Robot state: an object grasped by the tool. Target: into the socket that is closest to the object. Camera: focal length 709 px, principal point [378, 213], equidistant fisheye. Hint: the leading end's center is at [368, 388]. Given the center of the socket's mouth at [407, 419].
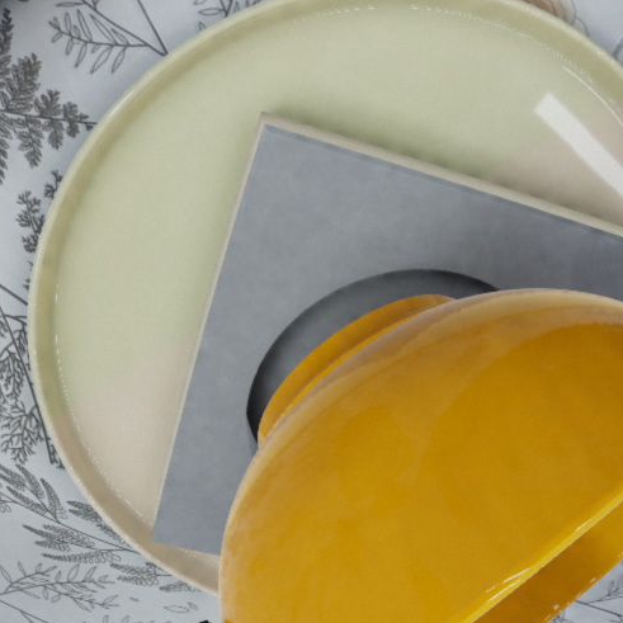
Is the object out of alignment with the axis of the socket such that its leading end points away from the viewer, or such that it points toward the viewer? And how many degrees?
32° toward
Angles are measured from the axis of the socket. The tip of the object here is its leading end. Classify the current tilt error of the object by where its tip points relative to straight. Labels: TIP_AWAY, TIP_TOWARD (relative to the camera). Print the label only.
TIP_TOWARD
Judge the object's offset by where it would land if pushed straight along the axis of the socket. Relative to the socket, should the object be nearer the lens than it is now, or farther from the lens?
Farther
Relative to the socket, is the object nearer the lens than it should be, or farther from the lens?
Nearer
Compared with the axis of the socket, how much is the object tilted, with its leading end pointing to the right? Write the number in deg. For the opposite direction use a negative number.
-14
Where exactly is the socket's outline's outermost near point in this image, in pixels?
[352, 282]
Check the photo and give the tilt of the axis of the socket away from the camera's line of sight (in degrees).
34
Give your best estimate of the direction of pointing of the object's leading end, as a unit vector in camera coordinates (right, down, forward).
[-0.55, -0.58, 0.60]
